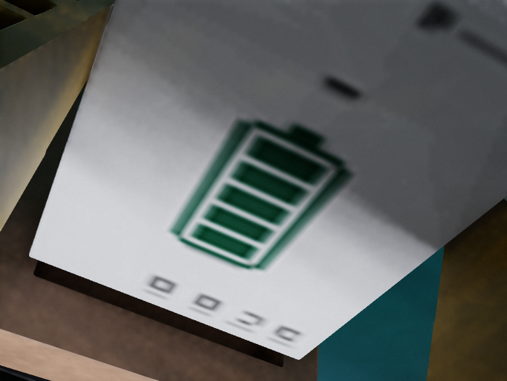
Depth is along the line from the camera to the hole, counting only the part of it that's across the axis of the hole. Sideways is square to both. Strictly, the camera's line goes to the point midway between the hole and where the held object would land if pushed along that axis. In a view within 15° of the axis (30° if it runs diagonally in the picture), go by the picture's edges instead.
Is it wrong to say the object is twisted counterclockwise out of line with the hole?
Yes
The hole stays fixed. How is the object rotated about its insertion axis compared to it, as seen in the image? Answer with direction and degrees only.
clockwise 5 degrees
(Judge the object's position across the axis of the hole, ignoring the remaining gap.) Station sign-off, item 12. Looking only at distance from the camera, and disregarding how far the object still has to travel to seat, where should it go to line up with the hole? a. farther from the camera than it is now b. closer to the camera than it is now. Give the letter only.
a
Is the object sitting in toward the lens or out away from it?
in
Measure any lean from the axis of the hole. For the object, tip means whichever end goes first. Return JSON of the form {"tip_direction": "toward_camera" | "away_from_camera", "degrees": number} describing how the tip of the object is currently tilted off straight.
{"tip_direction": "away_from_camera", "degrees": 2}
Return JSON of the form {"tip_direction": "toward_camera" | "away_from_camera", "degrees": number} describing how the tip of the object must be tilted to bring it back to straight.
{"tip_direction": "toward_camera", "degrees": 2}
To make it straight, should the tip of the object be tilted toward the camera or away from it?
The tip should be tilted 2° toward the camera.
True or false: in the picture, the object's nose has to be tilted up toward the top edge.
True
